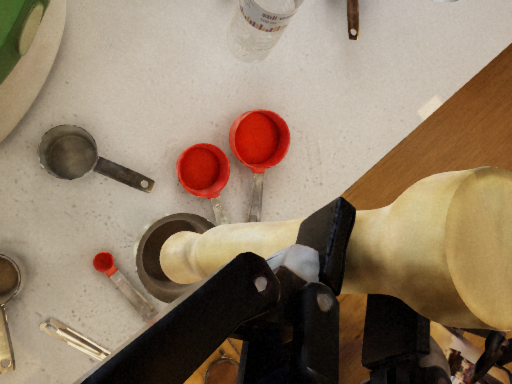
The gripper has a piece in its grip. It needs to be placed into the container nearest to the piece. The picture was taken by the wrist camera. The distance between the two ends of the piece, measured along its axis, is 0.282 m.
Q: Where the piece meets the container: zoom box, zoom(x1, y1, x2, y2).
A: zoom(100, 170, 260, 330)
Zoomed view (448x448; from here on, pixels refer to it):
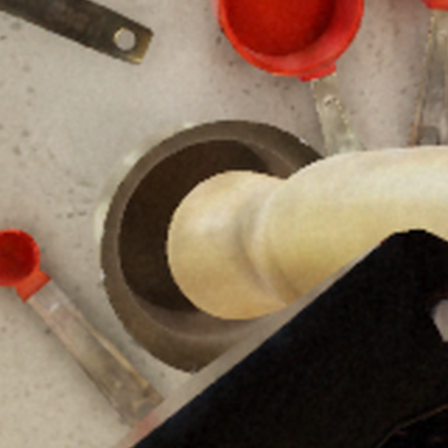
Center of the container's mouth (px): [233, 248]
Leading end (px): [238, 244]
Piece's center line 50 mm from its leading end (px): [290, 242]
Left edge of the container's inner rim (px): [102, 251]
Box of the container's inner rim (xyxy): [104, 123, 355, 375]
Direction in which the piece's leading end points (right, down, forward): [-0.41, 0.14, 0.90]
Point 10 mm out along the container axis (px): [236, 250]

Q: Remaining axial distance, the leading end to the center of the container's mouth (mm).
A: Hard to tell from nearly end-on: probably 0 to 40 mm. A side view would help.
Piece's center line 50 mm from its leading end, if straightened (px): [260, 259]

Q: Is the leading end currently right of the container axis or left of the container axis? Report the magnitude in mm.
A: Left, 1.1 mm

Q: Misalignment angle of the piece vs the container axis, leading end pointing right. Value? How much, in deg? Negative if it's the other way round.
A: -9

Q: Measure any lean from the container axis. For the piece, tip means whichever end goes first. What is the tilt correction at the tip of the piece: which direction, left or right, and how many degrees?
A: Right, 9°

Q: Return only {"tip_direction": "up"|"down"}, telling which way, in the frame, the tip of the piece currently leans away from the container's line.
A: {"tip_direction": "down"}

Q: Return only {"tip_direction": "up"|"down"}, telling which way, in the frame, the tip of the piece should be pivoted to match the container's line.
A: {"tip_direction": "up"}

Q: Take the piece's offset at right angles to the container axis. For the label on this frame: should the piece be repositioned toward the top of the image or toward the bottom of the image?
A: Bottom
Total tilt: 10 degrees
